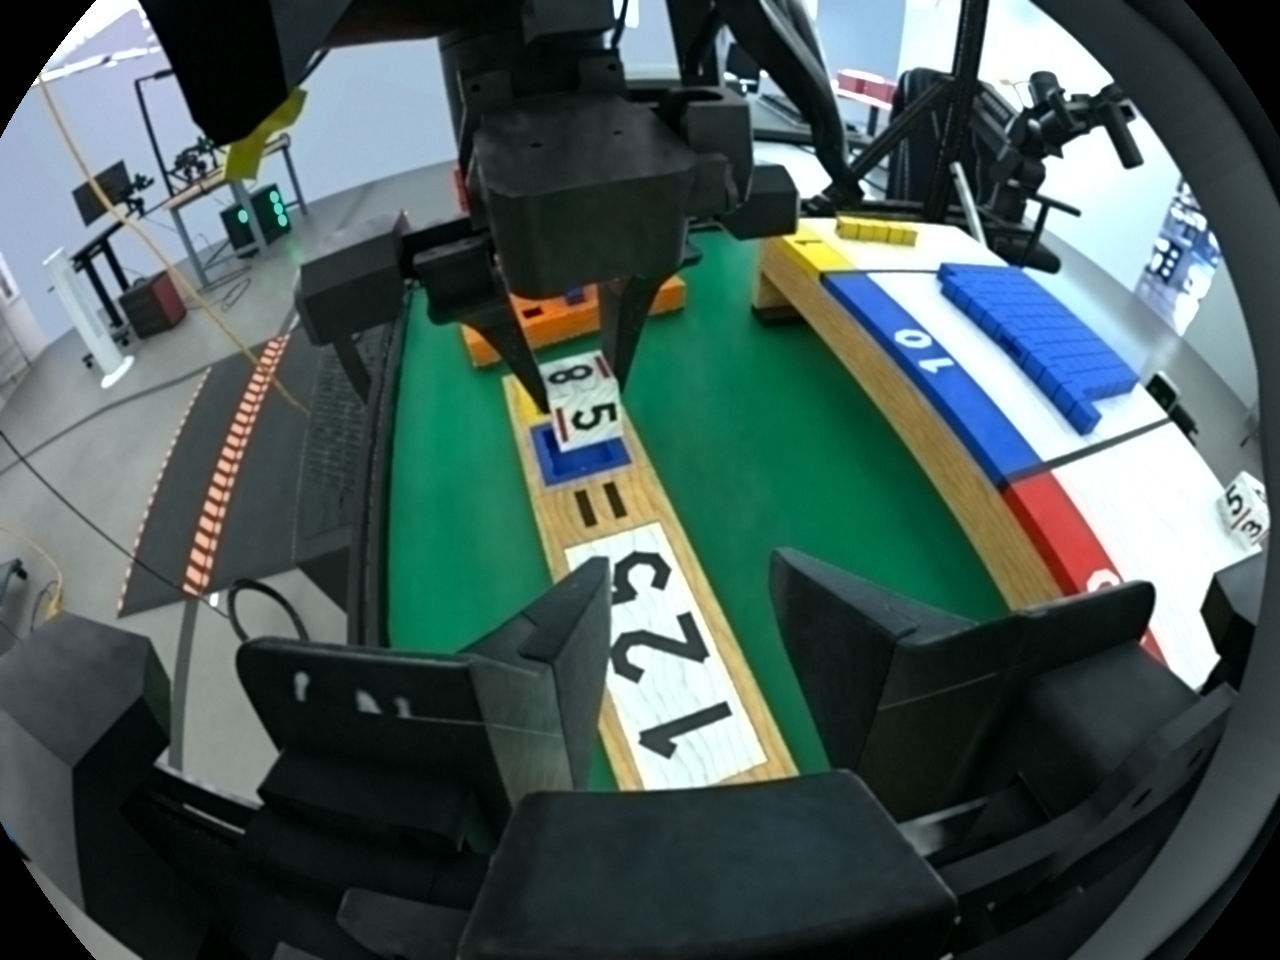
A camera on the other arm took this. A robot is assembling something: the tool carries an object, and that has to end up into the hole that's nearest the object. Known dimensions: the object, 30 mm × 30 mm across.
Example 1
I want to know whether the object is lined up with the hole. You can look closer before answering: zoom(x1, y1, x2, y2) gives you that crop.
zoom(520, 310, 700, 490)
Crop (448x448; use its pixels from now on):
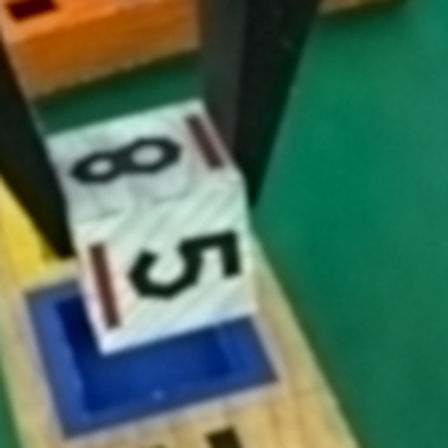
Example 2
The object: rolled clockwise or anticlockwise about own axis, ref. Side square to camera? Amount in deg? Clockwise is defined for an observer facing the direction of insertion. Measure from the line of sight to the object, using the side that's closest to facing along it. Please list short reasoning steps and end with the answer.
Across its bottom, its midline runs from [87, 305] to [236, 266]
Square to the camera, that would run from [86, 300] to [238, 271]
So it's rolled about 7° anticlockwise
Answer: anticlockwise, 7 degrees
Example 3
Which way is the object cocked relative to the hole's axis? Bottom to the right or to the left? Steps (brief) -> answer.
Bottom at [162, 285]
30 mm back along its center line: [139, 157]
If it were straight, that would be at [146, 164]
The difference has a component of 5.4 px to the left
At about 5.61 px/mm, that's 5.4 / 5.61 = 1.0 mm
Its tail end leans asin(1.0 / 30) = 2° that way, so its bottom points to the right
Answer: right
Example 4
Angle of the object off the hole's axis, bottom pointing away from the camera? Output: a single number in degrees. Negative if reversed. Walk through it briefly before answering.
If it were straight, the object would be seen about 46° from end-on
It's seen about 52° from end-on
Its tail end leans 52 - 46 = 6° further from the camera, so its bottom points nearer to the camera
Answer: -6
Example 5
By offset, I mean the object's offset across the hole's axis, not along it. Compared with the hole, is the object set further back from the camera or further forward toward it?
Further forward
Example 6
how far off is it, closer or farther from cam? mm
closer, 2.6 mm
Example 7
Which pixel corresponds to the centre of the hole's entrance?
[144, 334]
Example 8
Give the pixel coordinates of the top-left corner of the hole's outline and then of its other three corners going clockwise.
[53, 303], [198, 264], [244, 369], [86, 412]
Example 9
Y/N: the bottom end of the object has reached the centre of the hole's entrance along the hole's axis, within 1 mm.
no
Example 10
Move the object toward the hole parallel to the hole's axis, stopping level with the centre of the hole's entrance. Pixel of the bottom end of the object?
[170, 340]
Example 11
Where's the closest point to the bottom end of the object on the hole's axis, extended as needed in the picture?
[136, 280]
